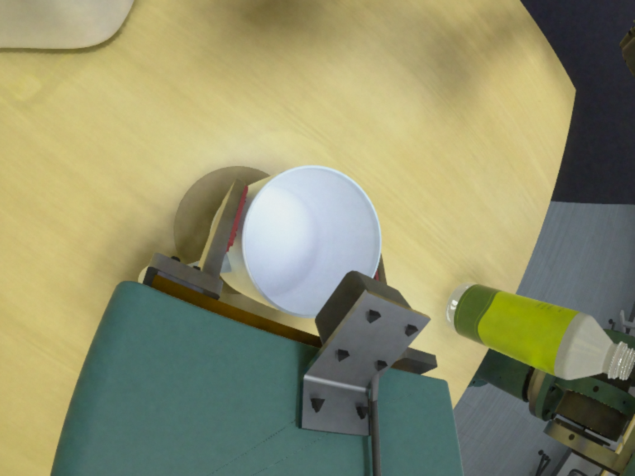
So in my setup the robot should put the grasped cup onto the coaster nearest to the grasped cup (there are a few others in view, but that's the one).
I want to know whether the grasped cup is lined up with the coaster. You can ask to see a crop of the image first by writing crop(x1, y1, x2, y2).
crop(70, 130, 390, 450)
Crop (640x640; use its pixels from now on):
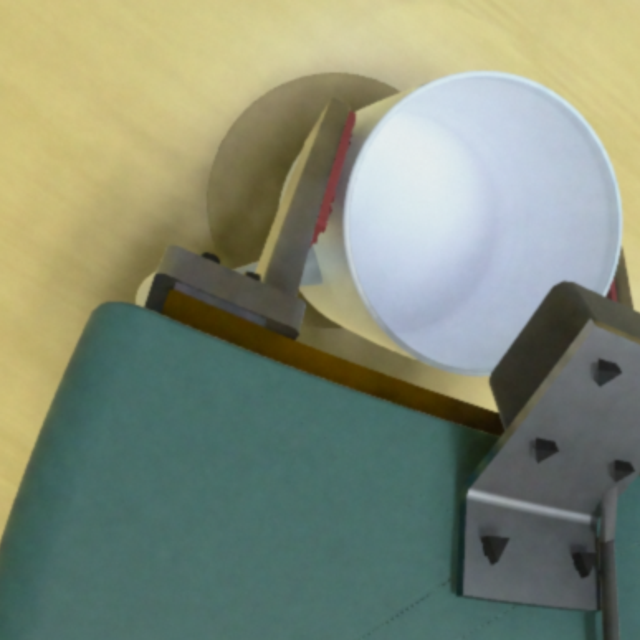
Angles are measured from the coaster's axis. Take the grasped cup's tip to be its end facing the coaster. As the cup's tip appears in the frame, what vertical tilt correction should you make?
Tip tilted up
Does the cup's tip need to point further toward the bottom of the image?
No
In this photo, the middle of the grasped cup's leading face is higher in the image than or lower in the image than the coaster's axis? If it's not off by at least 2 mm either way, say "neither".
lower
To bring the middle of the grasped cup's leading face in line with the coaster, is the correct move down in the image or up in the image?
up
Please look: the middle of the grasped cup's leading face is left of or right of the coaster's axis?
right
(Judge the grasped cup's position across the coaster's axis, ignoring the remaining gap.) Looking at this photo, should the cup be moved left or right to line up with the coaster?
It should be moved left.
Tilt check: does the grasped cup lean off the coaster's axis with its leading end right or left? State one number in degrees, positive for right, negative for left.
-3
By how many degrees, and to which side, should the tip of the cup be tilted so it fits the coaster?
3° to the right
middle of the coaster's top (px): (336, 202)
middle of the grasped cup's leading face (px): (391, 222)
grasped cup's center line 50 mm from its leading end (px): (437, 223)
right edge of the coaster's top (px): (460, 198)
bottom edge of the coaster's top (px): (341, 328)
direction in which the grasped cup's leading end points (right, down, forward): [-0.43, 0.00, 0.90]
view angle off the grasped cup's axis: 16°
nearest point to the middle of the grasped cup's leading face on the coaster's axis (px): (342, 205)
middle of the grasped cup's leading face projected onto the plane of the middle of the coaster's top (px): (383, 218)
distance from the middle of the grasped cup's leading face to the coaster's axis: 20.0 mm
